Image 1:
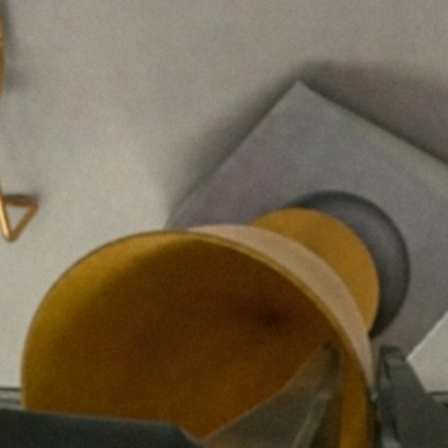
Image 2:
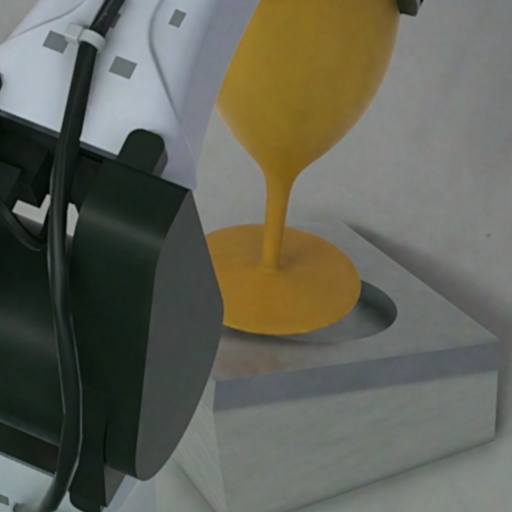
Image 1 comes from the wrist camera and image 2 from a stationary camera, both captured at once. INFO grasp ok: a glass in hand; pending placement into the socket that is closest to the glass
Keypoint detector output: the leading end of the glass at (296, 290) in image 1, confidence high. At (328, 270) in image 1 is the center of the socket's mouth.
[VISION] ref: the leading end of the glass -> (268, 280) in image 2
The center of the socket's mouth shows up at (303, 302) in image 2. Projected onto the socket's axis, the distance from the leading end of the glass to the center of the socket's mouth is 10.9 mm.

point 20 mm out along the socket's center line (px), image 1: (320, 267)
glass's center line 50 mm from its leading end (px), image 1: (276, 312)
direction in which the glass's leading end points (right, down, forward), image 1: [0.05, -0.10, 0.99]
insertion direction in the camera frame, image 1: [0.11, 0.12, 0.99]
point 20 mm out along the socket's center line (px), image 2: (308, 258)
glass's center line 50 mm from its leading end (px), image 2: (279, 180)
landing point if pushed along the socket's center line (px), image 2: (266, 304)
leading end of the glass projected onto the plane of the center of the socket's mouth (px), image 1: (301, 291)

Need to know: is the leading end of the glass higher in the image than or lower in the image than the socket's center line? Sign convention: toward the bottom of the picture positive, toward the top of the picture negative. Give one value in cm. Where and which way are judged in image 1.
1.0

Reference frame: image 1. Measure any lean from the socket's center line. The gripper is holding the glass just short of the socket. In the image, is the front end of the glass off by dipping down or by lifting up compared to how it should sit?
up

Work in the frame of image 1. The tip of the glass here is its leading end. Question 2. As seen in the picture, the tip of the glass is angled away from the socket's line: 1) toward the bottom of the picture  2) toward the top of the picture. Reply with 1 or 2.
2

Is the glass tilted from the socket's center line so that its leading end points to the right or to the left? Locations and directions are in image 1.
left

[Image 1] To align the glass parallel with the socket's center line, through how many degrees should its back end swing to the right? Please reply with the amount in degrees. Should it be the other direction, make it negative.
-3.7

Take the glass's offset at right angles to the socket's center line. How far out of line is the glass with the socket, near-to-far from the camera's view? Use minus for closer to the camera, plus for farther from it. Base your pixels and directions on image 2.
-6 mm

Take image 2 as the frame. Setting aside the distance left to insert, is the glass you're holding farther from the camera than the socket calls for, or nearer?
Nearer
